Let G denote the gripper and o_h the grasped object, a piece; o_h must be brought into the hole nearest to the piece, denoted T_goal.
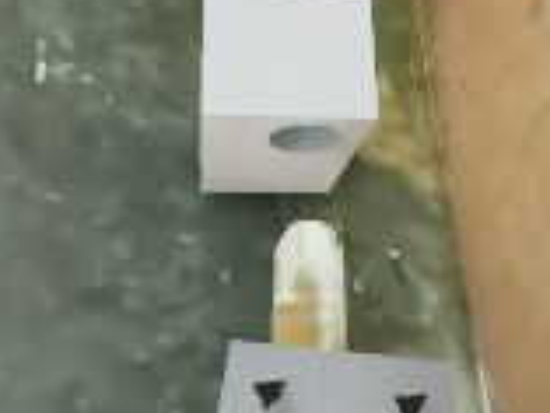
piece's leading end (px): (309, 224)
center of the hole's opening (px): (306, 139)
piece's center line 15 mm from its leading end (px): (309, 280)
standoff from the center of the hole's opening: 26 mm
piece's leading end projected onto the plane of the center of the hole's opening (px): (306, 135)

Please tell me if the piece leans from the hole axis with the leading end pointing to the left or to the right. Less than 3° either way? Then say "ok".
ok

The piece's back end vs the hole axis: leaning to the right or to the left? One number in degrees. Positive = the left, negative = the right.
1

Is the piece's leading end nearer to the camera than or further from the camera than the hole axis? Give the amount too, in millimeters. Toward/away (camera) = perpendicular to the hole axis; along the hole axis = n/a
Can't tell exactly from this view: somewhere between 6 mm nearer and 7 mm further. A closer look or another angle would help.

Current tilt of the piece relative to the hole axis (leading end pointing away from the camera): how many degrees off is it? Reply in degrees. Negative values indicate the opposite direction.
0
